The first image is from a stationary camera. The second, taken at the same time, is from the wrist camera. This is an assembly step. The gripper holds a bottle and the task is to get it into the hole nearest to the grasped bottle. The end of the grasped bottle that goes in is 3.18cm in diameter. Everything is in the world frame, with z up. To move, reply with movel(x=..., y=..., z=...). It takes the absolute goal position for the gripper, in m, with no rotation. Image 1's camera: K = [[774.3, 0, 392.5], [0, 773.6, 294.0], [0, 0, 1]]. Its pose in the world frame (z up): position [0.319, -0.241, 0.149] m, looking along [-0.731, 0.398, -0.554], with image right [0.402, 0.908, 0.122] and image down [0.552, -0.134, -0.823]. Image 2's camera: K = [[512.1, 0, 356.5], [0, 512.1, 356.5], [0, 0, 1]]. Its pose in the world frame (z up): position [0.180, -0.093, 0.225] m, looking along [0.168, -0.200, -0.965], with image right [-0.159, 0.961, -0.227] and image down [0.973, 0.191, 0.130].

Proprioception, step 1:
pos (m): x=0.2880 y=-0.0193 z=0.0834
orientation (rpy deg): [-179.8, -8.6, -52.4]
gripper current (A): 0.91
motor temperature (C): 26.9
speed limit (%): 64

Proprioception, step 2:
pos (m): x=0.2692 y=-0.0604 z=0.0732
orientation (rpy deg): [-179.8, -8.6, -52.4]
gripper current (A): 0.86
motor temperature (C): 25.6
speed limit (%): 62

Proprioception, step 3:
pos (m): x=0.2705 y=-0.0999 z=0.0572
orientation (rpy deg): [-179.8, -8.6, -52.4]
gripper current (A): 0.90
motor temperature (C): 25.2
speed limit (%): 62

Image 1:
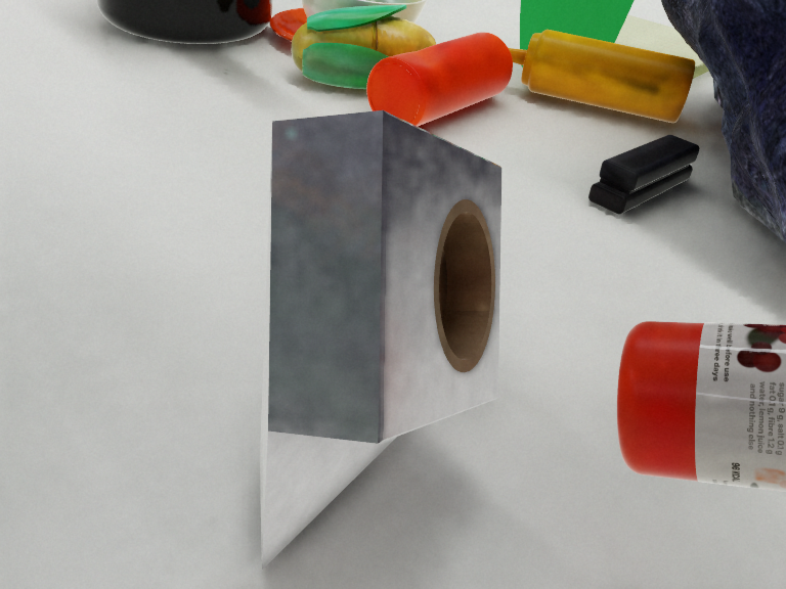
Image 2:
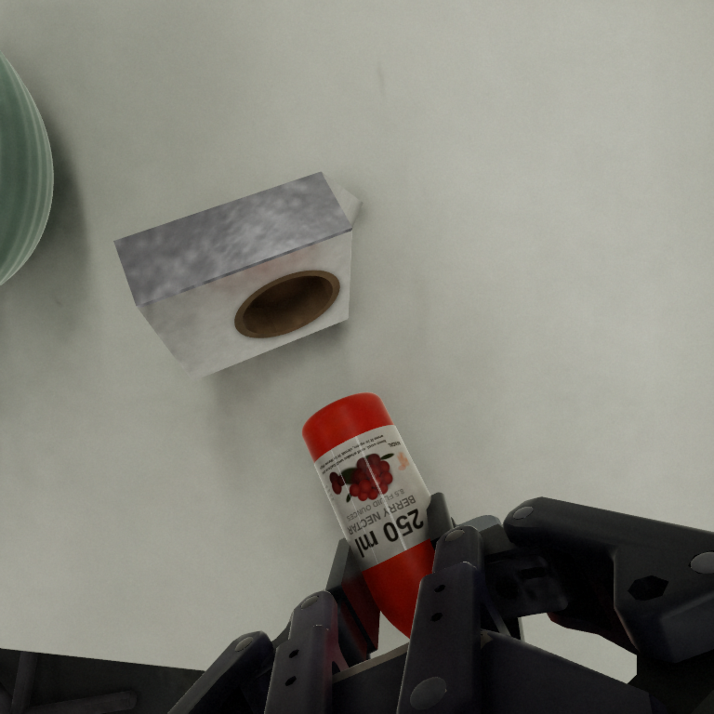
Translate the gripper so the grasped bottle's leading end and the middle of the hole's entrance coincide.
movel(x=0.2355, y=-0.1213, z=0.0656)
